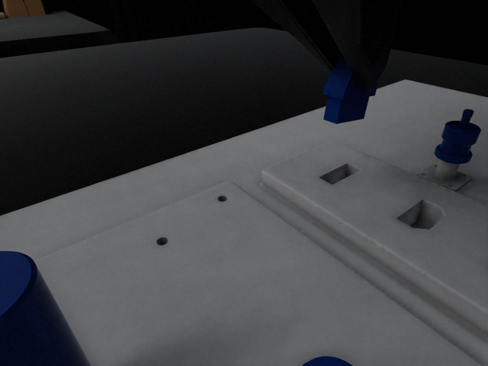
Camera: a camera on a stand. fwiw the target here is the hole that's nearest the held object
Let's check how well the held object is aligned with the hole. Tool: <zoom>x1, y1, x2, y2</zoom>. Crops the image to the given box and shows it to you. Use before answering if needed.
<zoom>260, 50, 410, 200</zoom>
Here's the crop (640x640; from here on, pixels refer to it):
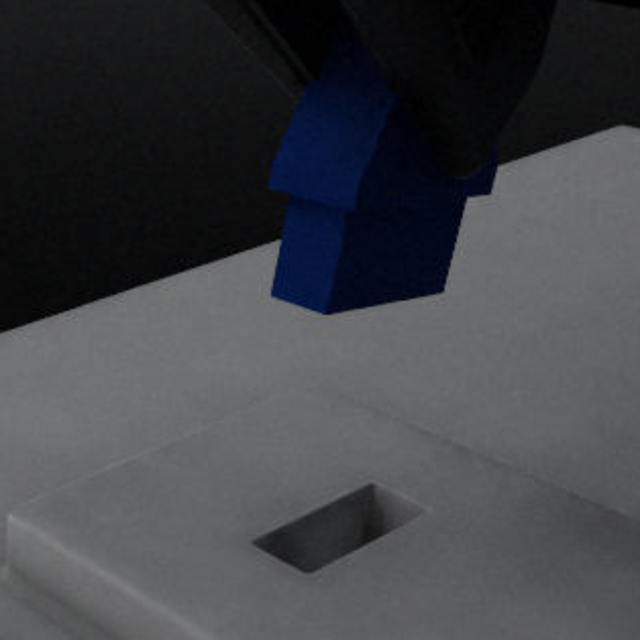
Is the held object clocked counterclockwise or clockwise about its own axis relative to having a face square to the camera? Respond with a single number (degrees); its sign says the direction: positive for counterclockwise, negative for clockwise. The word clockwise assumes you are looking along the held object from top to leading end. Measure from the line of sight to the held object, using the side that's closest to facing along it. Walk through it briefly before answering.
Across its leading end, its midline runs from (331, 285) to (387, 303)
Square to the camera, that would run from (323, 289) to (394, 299)
So it's rolled about 34° clockwise
So: -34
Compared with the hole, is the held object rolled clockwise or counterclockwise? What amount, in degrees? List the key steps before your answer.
Across its leading end, its midline runs from (331, 285) to (387, 303)
Matched to the hole, that would run from (331, 285) to (387, 303)
So it's rolled about 0°
So: 0 degrees
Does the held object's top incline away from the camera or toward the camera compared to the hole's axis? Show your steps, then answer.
If it were straight, the held object would be seen about 69° from end-on
It's seen about 76° from end-on
Its top leans 76 - 69 = 7° away from the camera, so its leading end points toward the camera
So: Away
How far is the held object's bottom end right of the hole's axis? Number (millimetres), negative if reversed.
-2.0
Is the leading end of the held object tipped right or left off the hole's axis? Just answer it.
Left
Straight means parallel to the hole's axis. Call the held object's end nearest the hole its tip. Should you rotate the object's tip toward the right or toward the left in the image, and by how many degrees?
Toward the right, 3°
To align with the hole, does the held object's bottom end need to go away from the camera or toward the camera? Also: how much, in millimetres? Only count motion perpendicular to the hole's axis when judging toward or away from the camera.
Toward, 1.0 mm
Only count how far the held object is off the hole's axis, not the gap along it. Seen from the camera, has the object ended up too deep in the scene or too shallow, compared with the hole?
Too deep
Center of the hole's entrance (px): (342, 525)
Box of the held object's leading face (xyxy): [269, 275, 443, 315]
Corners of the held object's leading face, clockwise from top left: (269, 296), (387, 275), (443, 293), (326, 315)
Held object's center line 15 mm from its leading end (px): (395, 130)
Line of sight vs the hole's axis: 60 degrees
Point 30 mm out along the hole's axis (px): (389, 245)
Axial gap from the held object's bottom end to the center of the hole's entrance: 24.6 mm
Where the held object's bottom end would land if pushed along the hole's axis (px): (323, 517)
